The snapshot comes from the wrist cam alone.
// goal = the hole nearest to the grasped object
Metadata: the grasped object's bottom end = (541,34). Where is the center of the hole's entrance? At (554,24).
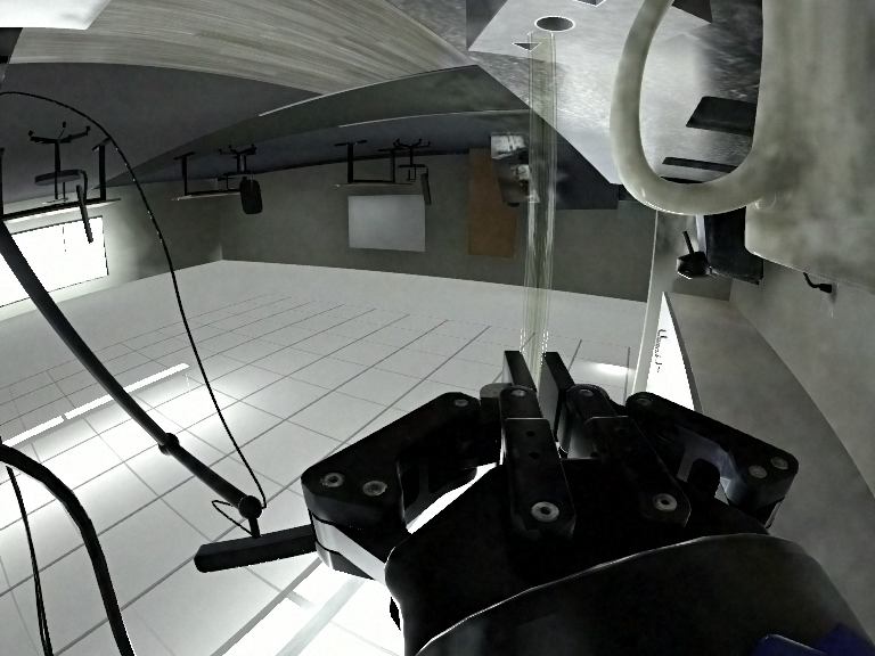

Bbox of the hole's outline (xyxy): [536, 16, 573, 30]
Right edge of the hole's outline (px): (573,24)
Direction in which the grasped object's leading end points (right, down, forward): [0.01, -0.95, -0.30]
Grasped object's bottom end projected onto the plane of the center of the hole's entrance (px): (540,27)

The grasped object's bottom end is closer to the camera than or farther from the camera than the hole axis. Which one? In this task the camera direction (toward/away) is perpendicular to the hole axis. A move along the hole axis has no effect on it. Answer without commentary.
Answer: Farther

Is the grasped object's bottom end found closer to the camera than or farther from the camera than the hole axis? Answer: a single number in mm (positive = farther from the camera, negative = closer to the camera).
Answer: 4

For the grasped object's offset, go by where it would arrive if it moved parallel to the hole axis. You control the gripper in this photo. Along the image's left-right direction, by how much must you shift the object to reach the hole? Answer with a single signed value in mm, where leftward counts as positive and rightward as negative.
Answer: -5 mm

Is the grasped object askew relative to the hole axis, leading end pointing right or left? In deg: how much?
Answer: 0°
